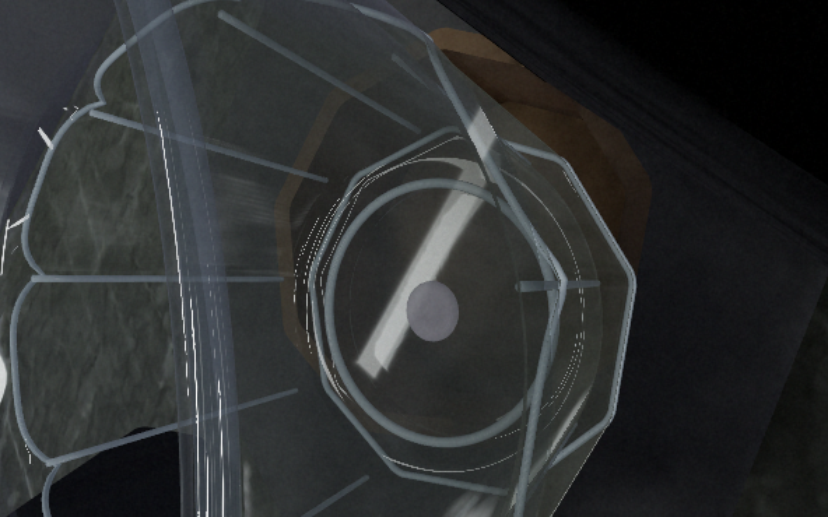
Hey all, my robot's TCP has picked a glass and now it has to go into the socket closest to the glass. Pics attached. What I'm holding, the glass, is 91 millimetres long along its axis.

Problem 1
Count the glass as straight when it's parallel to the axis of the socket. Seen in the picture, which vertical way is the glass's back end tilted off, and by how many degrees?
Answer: Down, 4.3°

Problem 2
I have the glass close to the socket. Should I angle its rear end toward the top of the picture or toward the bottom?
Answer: Top

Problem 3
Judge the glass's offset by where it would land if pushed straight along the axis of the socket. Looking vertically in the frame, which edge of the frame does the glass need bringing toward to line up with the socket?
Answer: The top edge

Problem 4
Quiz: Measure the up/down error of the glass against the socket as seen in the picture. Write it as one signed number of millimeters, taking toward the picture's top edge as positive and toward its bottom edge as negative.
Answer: -13.1 mm

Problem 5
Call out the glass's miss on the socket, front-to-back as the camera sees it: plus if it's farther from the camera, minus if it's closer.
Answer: -9.4 mm

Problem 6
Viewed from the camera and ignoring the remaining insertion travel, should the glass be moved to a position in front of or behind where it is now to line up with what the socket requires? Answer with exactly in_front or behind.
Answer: behind

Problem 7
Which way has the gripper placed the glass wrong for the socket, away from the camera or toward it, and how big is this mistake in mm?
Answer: Toward the camera, 9.4 mm.
